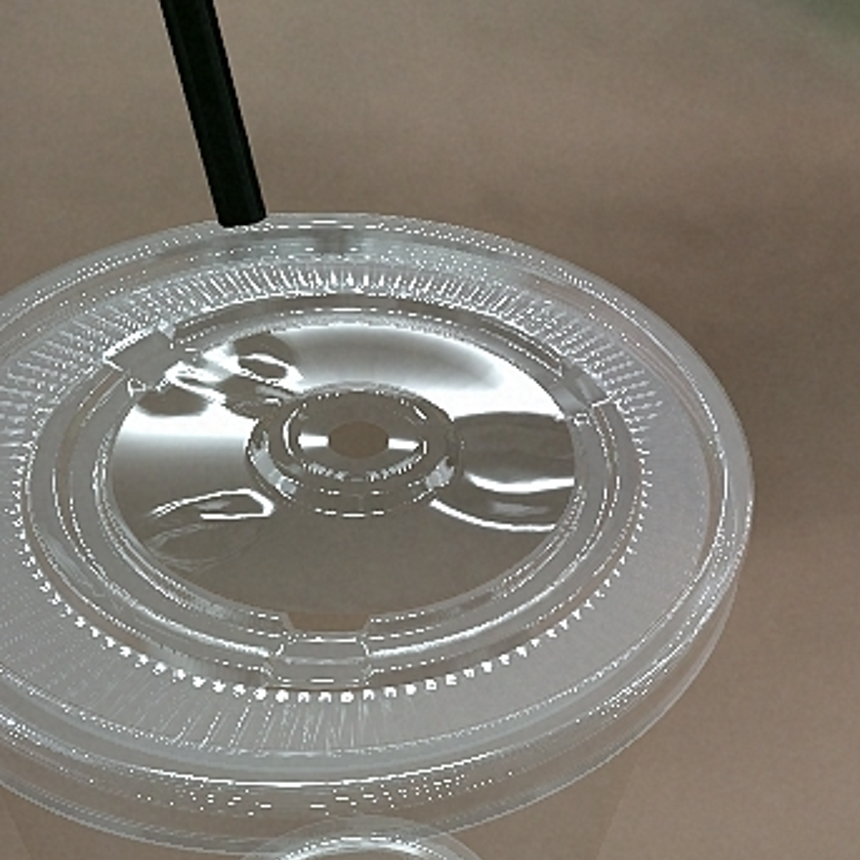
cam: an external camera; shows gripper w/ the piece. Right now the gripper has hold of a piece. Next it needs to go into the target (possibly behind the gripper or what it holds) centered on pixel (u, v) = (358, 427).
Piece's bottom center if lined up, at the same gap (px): (360, 342)
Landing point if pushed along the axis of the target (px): (247, 304)
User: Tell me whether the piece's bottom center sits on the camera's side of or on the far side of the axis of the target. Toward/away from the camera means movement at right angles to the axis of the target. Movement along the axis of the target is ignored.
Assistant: Far side
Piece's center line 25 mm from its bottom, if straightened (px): (235, 38)
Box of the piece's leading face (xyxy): [219, 214, 267, 227]
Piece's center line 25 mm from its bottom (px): (191, 19)
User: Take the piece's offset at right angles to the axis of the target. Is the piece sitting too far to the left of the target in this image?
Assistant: Yes
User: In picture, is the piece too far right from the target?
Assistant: No
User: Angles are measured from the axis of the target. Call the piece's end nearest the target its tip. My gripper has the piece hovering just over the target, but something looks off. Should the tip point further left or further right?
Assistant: Further left.
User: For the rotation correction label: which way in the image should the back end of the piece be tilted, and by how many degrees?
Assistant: Right, 11.6°
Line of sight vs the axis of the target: 48.2°
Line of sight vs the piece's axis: 76.7°
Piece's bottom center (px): (243, 220)
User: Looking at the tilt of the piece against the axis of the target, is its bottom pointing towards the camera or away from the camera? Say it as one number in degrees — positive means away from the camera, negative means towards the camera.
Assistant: -18.6
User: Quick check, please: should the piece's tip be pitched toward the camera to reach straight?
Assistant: No
